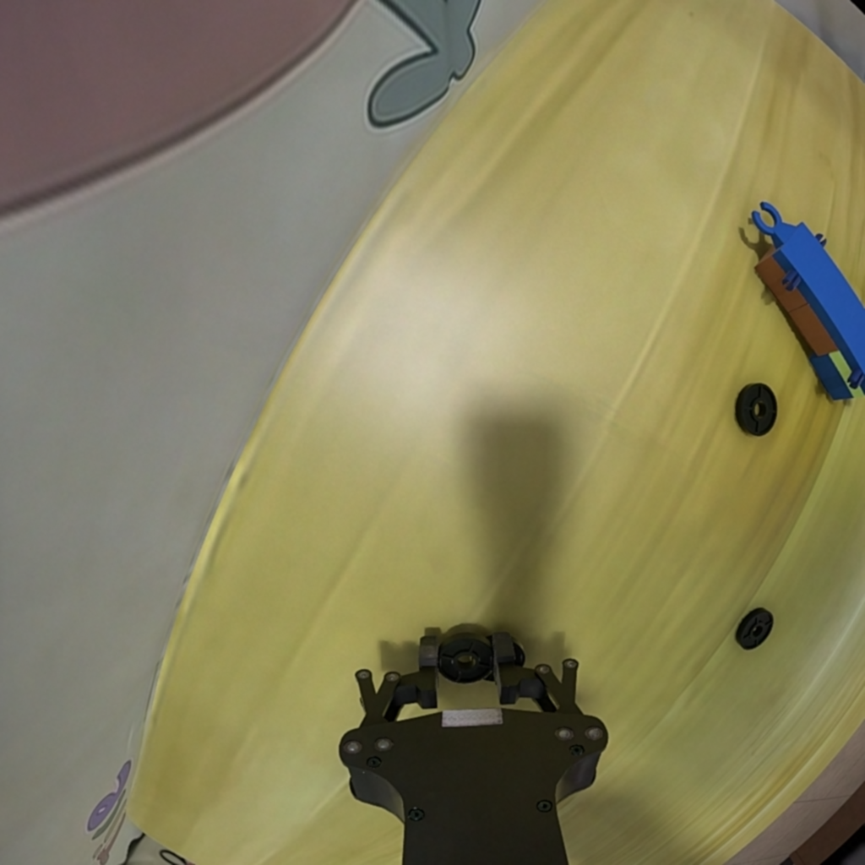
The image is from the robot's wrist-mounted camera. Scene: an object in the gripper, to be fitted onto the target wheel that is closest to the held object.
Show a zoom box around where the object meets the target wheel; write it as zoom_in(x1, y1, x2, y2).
zoom_in(400, 530, 620, 750)
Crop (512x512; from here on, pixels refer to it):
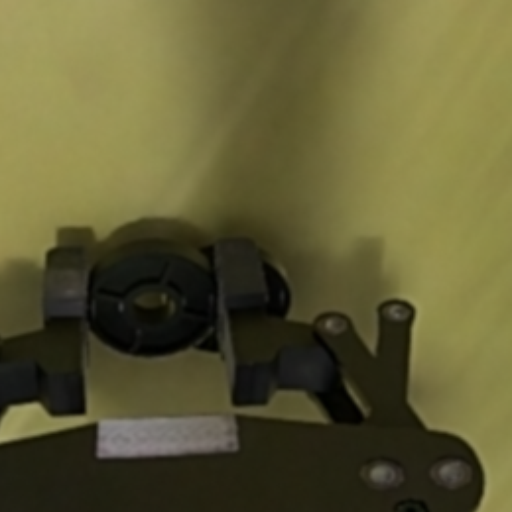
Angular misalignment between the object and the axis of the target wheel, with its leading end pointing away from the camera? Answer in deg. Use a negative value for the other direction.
0
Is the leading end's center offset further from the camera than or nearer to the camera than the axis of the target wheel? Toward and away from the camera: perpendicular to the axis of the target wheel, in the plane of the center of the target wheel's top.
nearer
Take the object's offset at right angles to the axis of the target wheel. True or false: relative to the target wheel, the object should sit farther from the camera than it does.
True
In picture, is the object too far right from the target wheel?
No
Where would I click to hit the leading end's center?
(151, 291)
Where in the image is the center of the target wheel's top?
(228, 307)
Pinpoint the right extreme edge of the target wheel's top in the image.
(292, 298)
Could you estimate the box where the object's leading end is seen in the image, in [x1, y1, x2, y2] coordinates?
[83, 236, 218, 342]
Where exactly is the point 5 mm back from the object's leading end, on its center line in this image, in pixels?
(152, 305)
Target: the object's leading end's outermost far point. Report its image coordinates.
(158, 341)
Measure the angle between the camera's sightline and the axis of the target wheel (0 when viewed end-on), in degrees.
37
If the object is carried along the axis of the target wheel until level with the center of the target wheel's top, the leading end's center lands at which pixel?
(150, 275)
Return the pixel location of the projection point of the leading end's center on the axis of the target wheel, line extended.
(231, 323)
